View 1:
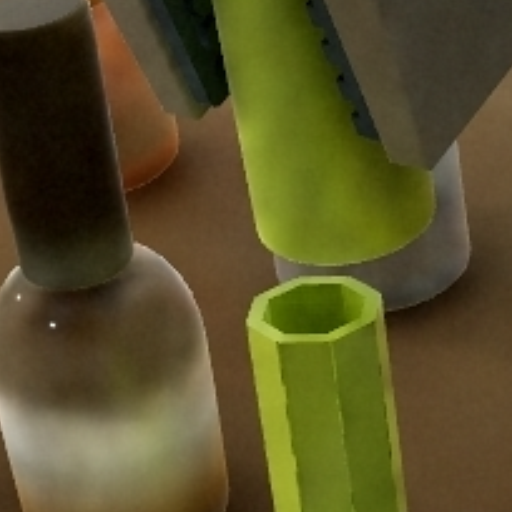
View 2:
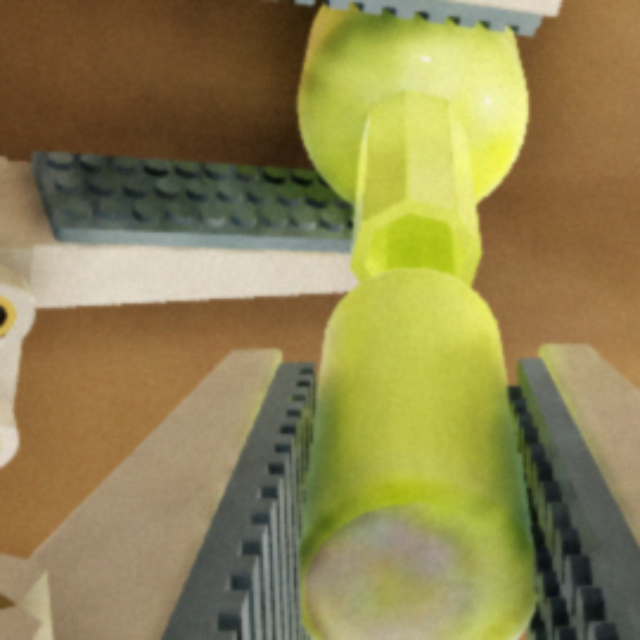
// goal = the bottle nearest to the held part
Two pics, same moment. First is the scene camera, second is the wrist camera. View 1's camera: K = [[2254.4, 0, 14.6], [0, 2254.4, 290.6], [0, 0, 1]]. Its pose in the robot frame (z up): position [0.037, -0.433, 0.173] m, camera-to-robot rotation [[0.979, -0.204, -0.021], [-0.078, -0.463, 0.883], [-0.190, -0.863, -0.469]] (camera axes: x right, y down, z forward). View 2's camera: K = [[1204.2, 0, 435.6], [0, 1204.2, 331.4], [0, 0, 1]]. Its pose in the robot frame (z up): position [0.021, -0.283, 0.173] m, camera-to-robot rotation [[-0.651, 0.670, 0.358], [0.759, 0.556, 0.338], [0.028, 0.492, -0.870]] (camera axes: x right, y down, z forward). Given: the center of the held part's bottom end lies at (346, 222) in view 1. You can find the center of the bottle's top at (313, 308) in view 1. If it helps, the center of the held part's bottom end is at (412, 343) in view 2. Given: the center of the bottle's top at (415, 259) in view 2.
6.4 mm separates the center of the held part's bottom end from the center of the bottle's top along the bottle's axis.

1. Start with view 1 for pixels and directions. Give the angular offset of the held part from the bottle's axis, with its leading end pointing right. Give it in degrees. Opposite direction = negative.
1
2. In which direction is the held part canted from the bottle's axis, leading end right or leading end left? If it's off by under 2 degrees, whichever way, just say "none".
none
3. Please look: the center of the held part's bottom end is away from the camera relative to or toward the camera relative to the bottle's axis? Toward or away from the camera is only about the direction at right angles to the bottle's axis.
Away
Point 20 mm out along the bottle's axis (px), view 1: (284, 116)
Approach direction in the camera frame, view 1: [0.19, 0.86, 0.47]
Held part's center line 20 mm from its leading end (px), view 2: (414, 459)
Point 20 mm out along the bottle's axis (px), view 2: (418, 365)
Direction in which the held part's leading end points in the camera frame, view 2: [-0.03, -0.46, 0.89]
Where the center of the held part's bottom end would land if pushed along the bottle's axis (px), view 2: (411, 312)
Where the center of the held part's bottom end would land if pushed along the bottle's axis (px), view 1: (355, 281)
